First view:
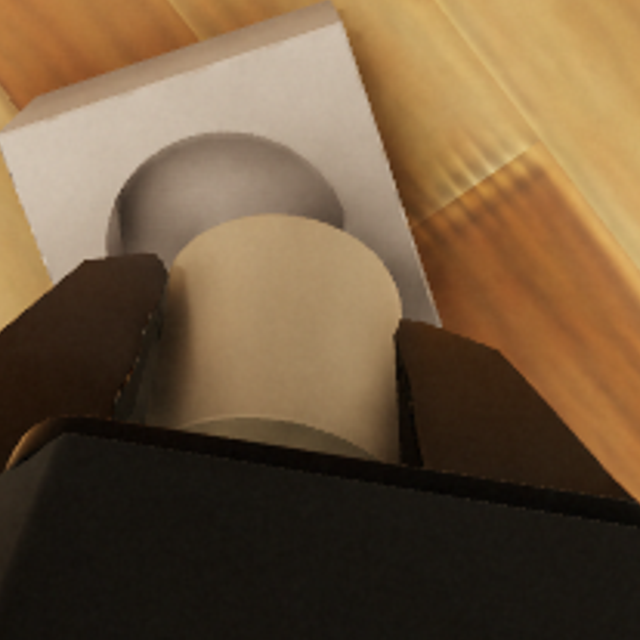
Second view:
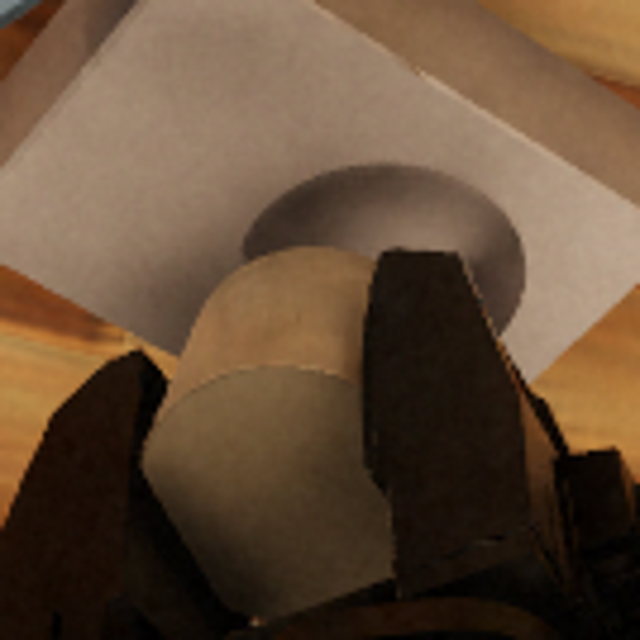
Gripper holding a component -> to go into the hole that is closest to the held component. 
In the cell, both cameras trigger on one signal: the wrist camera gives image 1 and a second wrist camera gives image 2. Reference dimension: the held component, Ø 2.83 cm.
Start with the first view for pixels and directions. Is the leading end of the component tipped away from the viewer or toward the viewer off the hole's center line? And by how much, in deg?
18° toward
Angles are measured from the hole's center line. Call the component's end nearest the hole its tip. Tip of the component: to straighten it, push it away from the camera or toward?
Away
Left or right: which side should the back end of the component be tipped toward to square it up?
Right
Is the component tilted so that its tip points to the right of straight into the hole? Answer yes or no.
yes
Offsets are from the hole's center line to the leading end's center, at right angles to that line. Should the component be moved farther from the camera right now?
No
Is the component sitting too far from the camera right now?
Yes
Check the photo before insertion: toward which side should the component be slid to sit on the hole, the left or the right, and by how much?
The left, 7 mm
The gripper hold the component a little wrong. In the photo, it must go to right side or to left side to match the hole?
Left side
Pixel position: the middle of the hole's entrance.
(227, 250)
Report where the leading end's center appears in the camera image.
(279, 306)
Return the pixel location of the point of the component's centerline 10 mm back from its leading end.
(275, 369)
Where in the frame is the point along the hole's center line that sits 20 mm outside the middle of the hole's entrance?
(219, 318)
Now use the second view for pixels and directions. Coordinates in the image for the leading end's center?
(320, 366)
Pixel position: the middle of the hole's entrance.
(380, 280)
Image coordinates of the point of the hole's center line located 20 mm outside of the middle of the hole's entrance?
(388, 402)
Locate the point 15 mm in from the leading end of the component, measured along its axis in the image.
(304, 430)
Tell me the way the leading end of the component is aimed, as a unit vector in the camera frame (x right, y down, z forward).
[0.08, -0.27, 0.96]
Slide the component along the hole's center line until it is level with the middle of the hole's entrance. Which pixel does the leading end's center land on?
(318, 295)
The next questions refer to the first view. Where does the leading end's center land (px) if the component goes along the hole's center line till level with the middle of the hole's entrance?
(278, 267)
